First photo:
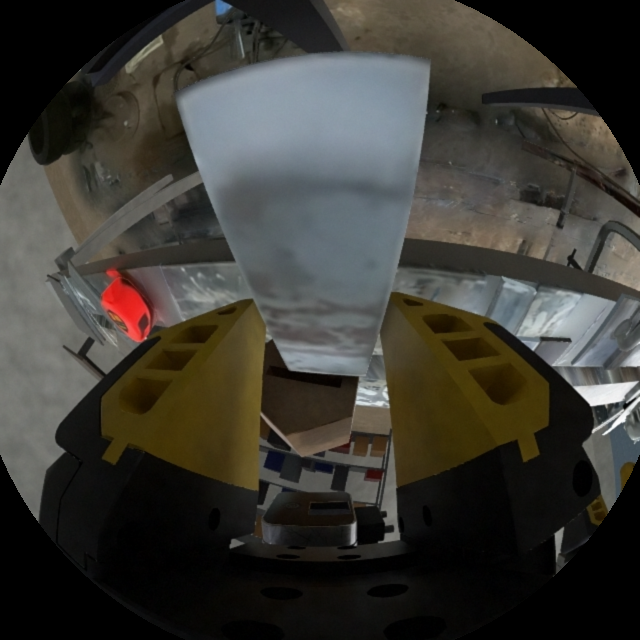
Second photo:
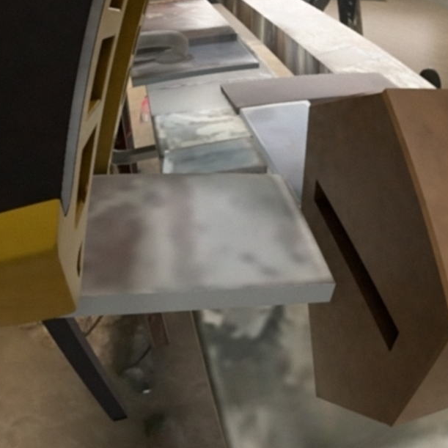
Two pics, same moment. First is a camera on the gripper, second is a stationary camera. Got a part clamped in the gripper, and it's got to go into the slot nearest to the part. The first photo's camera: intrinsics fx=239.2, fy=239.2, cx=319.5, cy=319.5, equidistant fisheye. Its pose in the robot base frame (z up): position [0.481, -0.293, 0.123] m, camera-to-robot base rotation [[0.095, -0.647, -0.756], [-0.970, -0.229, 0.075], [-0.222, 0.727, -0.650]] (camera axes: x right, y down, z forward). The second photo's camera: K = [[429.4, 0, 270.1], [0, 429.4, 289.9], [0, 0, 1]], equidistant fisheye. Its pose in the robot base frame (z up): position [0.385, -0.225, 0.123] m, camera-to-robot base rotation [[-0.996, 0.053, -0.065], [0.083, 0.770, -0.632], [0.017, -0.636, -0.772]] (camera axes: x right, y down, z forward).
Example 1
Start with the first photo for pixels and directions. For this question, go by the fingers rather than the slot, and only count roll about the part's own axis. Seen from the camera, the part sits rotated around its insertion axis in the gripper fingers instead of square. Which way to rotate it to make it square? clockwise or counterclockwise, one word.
counterclockwise
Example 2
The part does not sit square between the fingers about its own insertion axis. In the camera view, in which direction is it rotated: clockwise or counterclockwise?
Clockwise
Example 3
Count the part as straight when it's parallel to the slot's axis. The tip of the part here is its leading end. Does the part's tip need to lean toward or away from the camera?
It needs to lean toward the camera.
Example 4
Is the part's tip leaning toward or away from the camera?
It's leaning away from the camera.
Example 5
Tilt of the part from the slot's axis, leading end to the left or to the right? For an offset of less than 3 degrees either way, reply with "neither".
neither
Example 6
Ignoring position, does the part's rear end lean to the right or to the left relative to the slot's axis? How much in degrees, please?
1.4 degrees left
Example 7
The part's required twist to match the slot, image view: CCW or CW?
CW
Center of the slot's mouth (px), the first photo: (303, 376)
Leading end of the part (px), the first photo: (327, 370)
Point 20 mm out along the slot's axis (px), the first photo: (297, 356)
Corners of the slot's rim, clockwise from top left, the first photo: (269, 365), (342, 377), (340, 388), (265, 374)
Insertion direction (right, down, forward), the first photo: [0.07, 0.68, 0.73]
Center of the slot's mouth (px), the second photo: (349, 254)
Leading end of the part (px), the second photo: (305, 228)
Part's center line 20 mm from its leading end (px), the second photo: (213, 229)
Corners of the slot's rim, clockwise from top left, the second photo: (316, 177), (399, 332), (390, 352), (313, 199)
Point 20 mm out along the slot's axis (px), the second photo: (249, 271)
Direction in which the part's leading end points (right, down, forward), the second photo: [0.96, -0.05, 0.27]
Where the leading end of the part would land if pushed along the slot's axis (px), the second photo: (325, 225)
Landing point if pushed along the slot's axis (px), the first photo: (327, 374)
